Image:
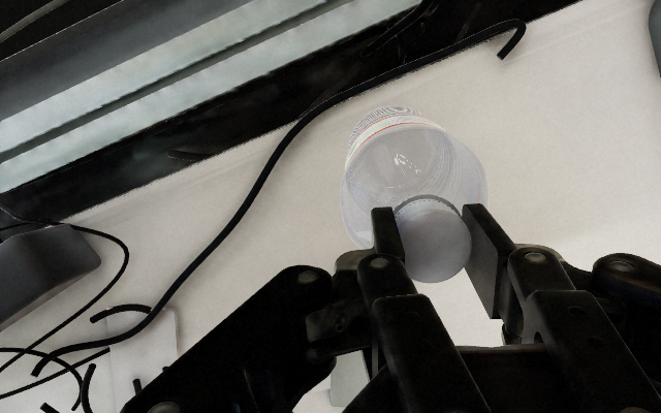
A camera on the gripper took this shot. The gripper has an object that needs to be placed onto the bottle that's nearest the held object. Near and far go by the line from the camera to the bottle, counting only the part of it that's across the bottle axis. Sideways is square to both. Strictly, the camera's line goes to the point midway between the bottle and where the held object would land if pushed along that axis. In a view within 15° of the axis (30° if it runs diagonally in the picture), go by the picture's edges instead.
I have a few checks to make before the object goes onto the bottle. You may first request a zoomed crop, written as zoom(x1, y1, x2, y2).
zoom(350, 160, 500, 310)
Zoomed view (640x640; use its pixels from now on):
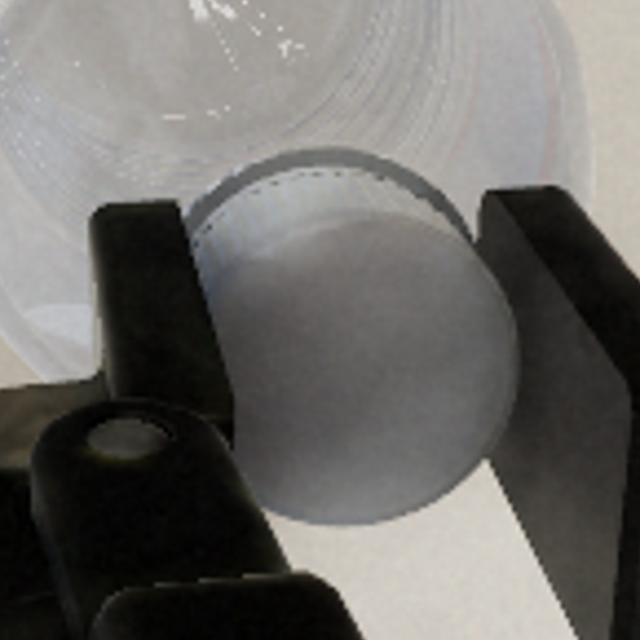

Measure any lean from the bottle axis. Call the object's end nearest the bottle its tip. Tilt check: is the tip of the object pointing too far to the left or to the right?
left

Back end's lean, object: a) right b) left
a

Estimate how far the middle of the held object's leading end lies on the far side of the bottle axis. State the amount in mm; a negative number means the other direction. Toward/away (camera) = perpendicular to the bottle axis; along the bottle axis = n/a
-2
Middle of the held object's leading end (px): (315, 305)
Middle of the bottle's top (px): (311, 269)
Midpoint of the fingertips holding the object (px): (321, 302)
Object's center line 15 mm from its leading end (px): (349, 370)
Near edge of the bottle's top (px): (262, 149)
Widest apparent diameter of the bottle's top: 270 px
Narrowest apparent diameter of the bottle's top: 251 px
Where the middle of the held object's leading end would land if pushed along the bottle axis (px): (295, 253)
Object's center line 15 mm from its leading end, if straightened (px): (340, 368)
